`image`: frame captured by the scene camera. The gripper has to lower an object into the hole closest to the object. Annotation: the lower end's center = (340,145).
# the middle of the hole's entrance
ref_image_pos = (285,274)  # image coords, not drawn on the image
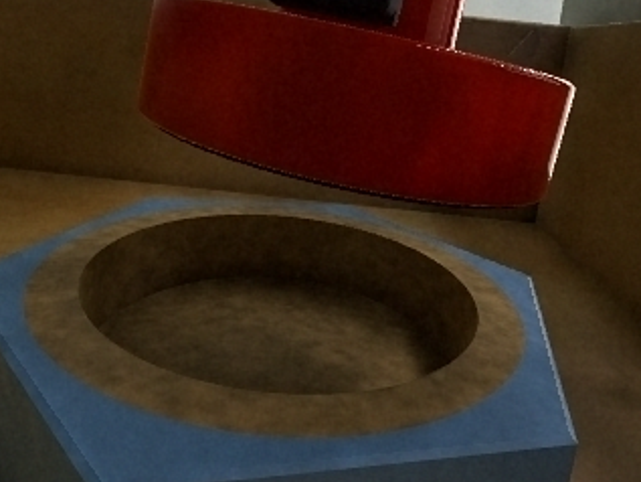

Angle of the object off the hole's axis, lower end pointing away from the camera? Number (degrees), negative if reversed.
-1
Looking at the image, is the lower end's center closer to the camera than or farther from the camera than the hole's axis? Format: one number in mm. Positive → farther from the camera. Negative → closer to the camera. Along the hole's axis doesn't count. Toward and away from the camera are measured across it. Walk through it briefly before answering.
Lower end at (340,145), hole at (285,274)
Gap along the axis ≈ 27.5 mm
Pushed straight in, it lands at (323,280)
Its miss has a component of 1.5 px closer to the camera
Scale that way ≈ 2.09 px/mm
Offset = 1.5 / 2.09 = 0.7 mm
Final answer: -0.7
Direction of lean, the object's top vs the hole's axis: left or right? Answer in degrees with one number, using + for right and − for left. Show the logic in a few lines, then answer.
Lower end at (340,145)
20 mm back along its center line: (363,40)
If it were straight, that would be at (353,38)
The difference has a component of 10.0 px right
At about 5.43 px/mm, that's 10.0 / 5.43 = 1.8 mm
Its top leans asin(1.8 / 20) = 5° that way, so its lower end points left
Final answer: 5
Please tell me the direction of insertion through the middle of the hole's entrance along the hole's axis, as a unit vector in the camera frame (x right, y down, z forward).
[-0.12, 0.98, 0.17]
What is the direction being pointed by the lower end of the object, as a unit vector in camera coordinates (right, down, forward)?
[-0.21, 0.96, 0.16]
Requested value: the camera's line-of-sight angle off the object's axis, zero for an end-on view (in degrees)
81°
